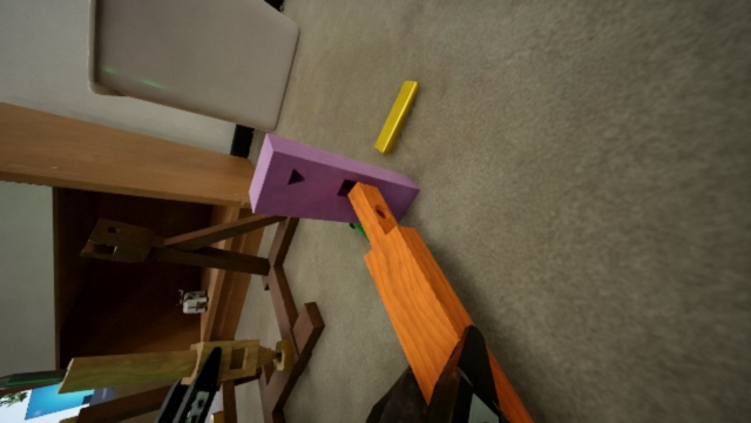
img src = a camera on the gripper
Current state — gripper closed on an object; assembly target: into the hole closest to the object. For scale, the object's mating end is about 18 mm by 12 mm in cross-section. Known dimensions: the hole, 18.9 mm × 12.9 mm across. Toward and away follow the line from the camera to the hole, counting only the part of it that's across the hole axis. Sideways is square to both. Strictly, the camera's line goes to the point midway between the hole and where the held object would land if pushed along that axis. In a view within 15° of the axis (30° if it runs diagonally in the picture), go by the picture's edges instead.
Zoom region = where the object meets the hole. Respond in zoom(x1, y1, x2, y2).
zoom(300, 160, 420, 280)
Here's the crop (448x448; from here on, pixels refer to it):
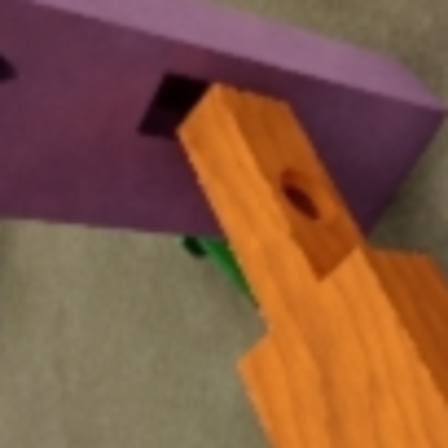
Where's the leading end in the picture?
x=232, y=115
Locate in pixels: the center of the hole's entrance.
x=195, y=112
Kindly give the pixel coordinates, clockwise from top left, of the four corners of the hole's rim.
x=165, y=71, x=252, y=92, x=222, y=148, x=135, y=132
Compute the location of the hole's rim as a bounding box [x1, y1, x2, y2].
[135, 71, 252, 148]
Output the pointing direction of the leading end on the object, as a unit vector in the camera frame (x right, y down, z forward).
[-0.40, -0.76, 0.52]
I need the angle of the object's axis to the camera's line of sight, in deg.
53°
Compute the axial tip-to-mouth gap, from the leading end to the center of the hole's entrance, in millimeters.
3.3 mm
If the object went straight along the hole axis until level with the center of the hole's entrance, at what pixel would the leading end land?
x=225, y=105
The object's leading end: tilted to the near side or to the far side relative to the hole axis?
near side
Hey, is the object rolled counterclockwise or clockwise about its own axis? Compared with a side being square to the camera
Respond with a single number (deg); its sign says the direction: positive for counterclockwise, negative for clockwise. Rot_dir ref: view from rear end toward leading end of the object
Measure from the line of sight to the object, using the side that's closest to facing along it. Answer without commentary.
35
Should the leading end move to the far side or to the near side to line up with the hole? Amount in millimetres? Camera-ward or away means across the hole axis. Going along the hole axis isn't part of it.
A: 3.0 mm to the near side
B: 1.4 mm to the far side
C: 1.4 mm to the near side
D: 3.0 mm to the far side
A
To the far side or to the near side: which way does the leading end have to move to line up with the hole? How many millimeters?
near side, 3.0 mm
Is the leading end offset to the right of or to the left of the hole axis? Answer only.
right
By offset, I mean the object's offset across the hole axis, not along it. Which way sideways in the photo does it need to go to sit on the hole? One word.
left
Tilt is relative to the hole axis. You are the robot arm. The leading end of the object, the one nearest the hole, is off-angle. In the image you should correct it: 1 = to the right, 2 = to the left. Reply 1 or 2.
2
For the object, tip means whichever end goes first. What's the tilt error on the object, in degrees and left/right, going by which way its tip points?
7° right
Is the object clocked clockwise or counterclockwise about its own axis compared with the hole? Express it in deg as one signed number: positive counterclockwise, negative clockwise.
-4
